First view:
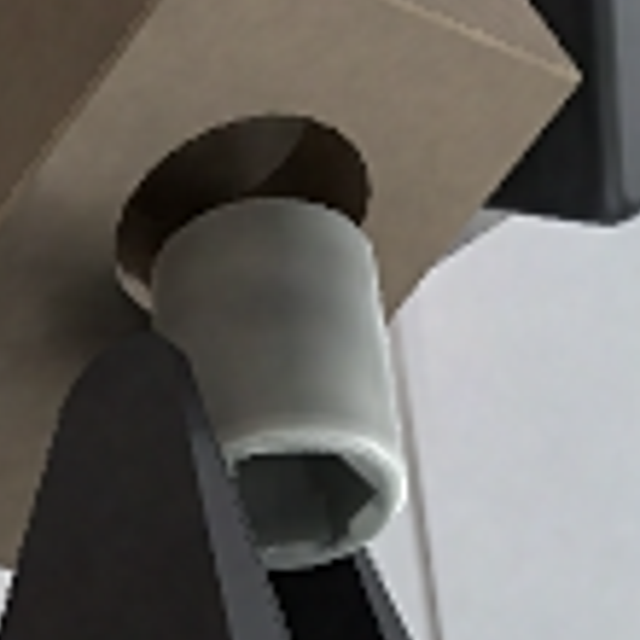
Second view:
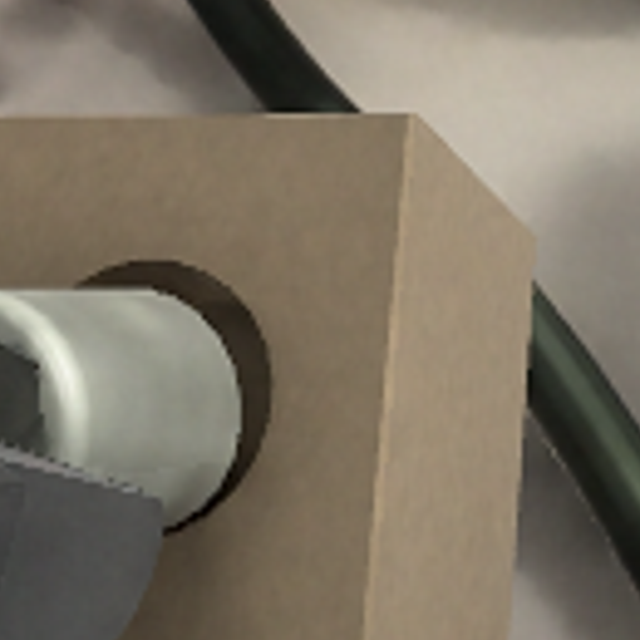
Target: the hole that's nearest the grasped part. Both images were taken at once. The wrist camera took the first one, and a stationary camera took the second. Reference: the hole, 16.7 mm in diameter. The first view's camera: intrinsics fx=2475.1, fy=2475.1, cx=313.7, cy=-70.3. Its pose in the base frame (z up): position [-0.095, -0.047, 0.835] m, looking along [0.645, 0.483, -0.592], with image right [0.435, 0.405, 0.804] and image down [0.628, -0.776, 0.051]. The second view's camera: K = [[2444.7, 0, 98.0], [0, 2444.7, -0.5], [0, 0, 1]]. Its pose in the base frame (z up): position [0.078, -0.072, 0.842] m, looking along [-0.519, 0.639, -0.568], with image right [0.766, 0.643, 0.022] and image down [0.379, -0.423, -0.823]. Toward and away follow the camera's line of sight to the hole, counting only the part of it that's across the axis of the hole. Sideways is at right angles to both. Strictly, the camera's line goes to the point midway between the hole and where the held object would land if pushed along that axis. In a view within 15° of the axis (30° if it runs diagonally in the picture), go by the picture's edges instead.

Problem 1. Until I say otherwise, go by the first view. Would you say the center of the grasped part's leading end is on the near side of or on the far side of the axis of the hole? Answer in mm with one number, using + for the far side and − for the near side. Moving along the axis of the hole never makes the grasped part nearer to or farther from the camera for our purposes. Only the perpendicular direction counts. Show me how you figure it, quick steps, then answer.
The first view: leading end at x=262, y=264, hole at x=244, y=222
The second view: leading end at x=142, y=408, hole at x=139, y=397
Let g be the gap along the axis, d the offset away from the first view's camera, and s the offset to the right in the first view
s ≈ -0.1 mm
In the first view it looks 2.9 mm out along the axis: 0.71 g + 0.7 d = 2.9
In the second view it looks -0.5 mm out along the axis: 0.44 g - 0.88 d - 0.18 s = -0.5
Solving: g = 2.3 mm, d = 1.8 mm
Final answer: 1.8
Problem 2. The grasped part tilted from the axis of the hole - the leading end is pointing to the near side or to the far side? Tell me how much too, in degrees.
near side, 2 degrees
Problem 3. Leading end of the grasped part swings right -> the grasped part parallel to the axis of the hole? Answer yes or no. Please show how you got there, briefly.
Leading end at x=262, y=264
10 mm back along its center line: x=276, y=396
If it were straight, that would be at x=318, y=375
The difference has a component of 47.0 px left
At about 17.1 px/mm, that's 47.0 / 17.1 = 2.7 mm
Its back end leans asin(2.7 / 10) = 16° that way, so its leading end points right
Final answer: no
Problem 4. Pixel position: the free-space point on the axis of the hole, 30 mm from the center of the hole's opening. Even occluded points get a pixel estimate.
x=426, y=584
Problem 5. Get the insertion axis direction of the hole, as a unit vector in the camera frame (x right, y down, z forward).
[-0.34, -0.55, 0.76]
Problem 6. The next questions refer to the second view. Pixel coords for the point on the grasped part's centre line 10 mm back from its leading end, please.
x=46, y=416
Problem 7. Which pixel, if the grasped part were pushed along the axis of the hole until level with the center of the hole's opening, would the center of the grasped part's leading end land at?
x=157, y=416
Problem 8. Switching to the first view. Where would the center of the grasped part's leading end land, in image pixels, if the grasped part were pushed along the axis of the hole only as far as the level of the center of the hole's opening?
x=250, y=240
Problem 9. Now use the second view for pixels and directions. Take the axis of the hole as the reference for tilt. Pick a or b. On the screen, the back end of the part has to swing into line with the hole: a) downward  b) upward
b
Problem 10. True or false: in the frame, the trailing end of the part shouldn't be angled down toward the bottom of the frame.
True
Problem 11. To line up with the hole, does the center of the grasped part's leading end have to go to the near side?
no
